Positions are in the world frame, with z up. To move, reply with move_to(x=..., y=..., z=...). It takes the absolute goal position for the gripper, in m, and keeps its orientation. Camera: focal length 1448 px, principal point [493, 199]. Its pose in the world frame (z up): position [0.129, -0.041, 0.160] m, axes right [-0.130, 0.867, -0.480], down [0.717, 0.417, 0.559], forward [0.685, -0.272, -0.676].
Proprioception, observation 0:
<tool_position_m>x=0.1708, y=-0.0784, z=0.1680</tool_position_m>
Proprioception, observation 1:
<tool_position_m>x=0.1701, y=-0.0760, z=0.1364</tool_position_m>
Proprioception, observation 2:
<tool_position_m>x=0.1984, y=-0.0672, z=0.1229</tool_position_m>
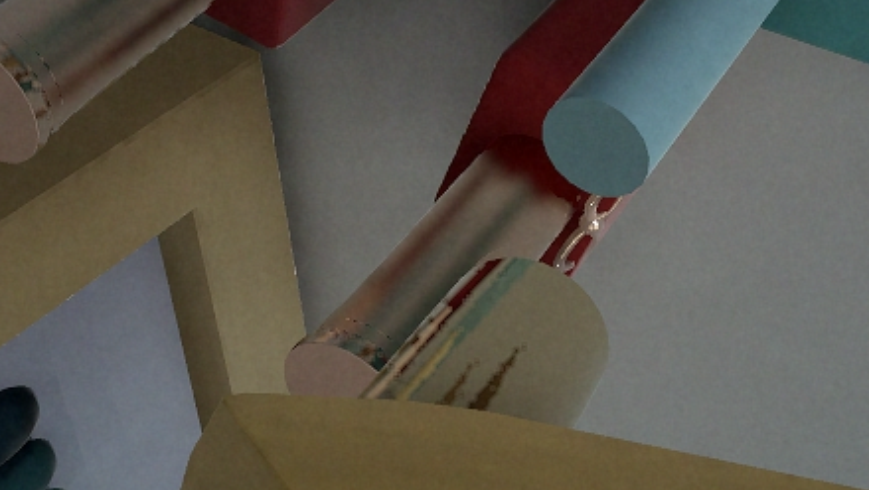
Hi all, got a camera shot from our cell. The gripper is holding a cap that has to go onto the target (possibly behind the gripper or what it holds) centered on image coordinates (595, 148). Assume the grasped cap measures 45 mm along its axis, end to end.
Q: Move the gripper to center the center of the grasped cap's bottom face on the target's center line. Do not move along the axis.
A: move_to(x=0.1939, y=-0.0706, z=0.1229)
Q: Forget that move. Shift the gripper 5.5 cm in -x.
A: move_to(x=0.1434, y=-0.0672, z=0.1229)
